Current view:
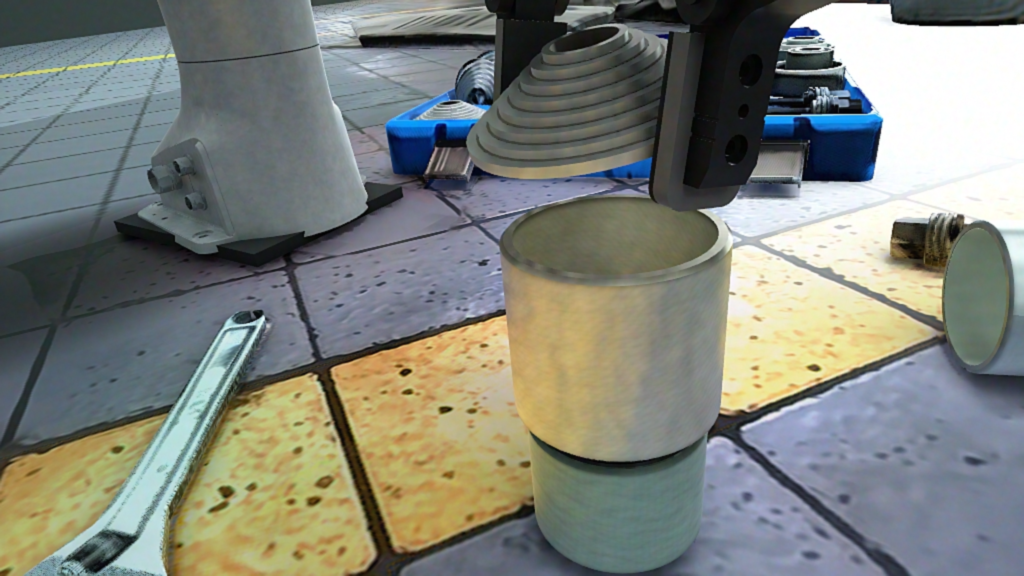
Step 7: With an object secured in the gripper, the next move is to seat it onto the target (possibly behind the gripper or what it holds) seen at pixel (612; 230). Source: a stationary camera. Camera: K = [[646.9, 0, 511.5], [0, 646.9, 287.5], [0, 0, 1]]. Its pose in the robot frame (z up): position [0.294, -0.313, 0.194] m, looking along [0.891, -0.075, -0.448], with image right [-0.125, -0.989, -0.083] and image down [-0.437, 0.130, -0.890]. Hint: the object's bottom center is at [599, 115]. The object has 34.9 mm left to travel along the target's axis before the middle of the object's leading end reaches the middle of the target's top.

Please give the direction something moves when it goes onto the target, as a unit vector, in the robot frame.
[0.00, 0.00, -1.00]
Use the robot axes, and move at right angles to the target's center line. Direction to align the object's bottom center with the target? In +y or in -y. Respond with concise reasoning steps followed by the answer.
Move right ≈ 3.1 mm, along [-0.25, -0.97, 0.00]
Move away from the camera ≈ 1.7 mm, along [0.97, -0.25, 0.00]
y: 3.1 × -0.97 + 1.7 × -0.25 = -3.4 mm
Answer: -y
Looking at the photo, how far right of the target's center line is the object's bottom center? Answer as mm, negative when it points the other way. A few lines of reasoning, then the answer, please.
Bottom at [599, 115], target at [612, 230]
Gap along the axis ≈ 34.9 mm
Pushed straight on, it lands at [602, 232]
Its miss has a component of 10.5 px left
Scale that way ≈ 3.36 px/mm
Offset = 10.5 / 3.36 = 3.1 mm
Answer: -3.1
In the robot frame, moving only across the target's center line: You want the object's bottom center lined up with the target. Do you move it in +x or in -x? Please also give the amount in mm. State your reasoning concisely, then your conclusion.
Move right ≈ 3.1 mm, along [-0.25, -0.97, 0.00]
Move away from the camera ≈ 1.7 mm, along [0.97, -0.25, 0.00]
x: 3.1 × -0.25 + 1.7 × 0.97 = 0.9 mm
Answer: +x, 0.9 mm
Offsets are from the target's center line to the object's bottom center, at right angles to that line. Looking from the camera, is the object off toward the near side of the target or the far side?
Near side
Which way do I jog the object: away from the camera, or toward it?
away
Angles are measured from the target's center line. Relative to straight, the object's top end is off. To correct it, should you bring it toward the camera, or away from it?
away
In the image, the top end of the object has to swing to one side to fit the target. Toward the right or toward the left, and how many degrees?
Toward the right, 10°
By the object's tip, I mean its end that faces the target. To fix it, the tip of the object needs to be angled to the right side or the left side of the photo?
It needs to be angled to the left side.
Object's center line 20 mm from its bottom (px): [584, 42]
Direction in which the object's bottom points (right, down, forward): [0.27, 0.81, 0.53]
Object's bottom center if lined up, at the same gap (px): [611, 113]
